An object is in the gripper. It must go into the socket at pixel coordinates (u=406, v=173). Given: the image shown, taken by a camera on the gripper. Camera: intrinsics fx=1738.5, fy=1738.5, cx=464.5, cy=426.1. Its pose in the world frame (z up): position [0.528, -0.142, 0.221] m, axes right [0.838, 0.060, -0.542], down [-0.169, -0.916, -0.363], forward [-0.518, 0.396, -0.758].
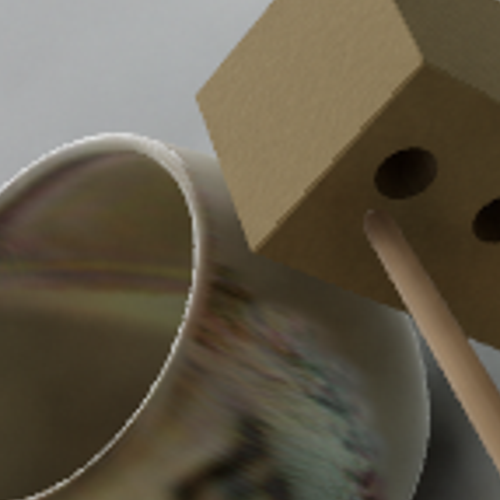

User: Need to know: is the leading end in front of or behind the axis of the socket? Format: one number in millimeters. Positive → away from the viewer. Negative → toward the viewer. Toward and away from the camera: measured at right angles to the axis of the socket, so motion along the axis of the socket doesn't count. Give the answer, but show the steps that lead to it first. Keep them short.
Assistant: Leading end at (373, 215), socket at (406, 173)
Gap along the axis ≈ 2.1 mm
Pushed straight in, it lands at (368, 204)
Its miss has a component of 12.2 px away from the viewer
Scale that way ≈ 5.62 px/mm
Offset = 12.2 / 5.62 = 2.2 mm
Answer: +2.2
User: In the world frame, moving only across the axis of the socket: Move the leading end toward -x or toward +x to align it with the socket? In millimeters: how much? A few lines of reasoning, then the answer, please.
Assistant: Move to the right ≈ 5.9 mm, along [0.84, 0.42, -0.34]
Move away from the viewer ≈ -2.2 mm, along [-0.30, -0.15, -0.94]
x: 5.9 × 0.84 + -2.2 × -0.3 = 5.6 mm
Answer: 5.6 mm +x
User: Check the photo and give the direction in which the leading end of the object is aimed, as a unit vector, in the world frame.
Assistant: [-0.55, 0.84, -0.07]
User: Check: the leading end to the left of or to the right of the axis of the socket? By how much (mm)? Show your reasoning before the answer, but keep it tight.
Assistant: Leading end at (373, 215), socket at (406, 173)
Gap along the axis ≈ 2.1 mm
Pushed straight in, it lands at (368, 204)
Its miss has a component of 46.9 px to the left
Scale that way ≈ 8.01 px/mm
Offset = 46.9 / 8.01 = 5.9 mm
Answer: 5.9 mm left
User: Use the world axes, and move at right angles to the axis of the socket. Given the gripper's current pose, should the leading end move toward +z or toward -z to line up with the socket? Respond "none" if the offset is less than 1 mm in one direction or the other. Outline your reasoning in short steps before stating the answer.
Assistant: Move to the right ≈ 5.9 mm, along [0.84, 0.42, -0.34]
Move away from the viewer ≈ -2.2 mm, along [-0.30, -0.15, -0.94]
z: 5.9 × -0.34 + -2.2 × -0.94 = 0.1 mm
Answer: none
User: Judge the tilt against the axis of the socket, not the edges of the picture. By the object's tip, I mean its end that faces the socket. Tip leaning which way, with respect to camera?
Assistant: Away from the camera.
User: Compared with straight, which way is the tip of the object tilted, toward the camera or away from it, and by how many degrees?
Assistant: Away from the camera, 6°
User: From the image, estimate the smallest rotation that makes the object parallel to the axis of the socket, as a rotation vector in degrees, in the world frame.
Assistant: [4, 2, -6]
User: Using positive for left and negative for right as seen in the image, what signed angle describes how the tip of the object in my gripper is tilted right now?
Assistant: 5°
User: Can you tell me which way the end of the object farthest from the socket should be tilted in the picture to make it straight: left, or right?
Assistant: Left
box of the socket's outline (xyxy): [374, 147, 438, 199]
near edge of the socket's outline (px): (396, 151)
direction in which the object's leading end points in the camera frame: [-0.37, -0.65, 0.67]
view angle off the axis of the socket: 46 deg
